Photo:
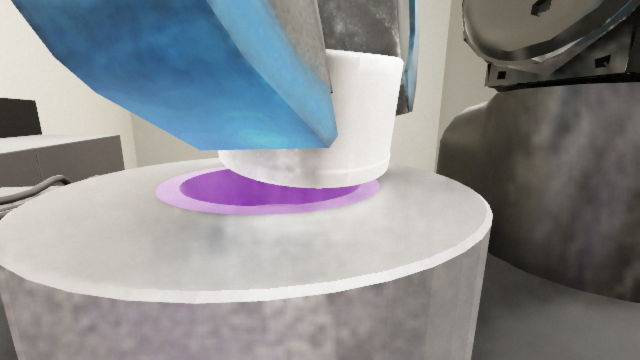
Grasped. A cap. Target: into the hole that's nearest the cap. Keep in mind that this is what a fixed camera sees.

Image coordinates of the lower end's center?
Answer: (305, 153)
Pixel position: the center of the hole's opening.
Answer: (274, 179)
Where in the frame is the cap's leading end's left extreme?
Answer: (220, 150)
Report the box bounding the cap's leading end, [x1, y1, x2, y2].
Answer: [218, 133, 387, 188]
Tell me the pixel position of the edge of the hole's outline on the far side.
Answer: (277, 165)
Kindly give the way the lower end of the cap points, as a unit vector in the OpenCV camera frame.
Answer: [-0.08, 0.92, 0.39]
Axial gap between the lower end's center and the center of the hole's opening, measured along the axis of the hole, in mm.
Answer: 8 mm
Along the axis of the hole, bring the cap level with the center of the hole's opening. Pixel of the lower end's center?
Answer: (305, 183)
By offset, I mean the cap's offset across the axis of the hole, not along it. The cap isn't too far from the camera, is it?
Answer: No, it isn't.
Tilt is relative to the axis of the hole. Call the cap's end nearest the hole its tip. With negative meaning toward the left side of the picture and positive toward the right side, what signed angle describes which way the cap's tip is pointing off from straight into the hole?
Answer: -3°
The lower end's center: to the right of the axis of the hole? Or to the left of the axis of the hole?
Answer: Right
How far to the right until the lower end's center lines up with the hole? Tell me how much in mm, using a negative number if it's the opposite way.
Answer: -8
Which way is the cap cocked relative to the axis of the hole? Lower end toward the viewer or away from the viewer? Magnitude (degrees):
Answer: Away, 11 degrees
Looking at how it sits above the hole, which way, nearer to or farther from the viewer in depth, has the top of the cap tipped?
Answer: Toward the viewer
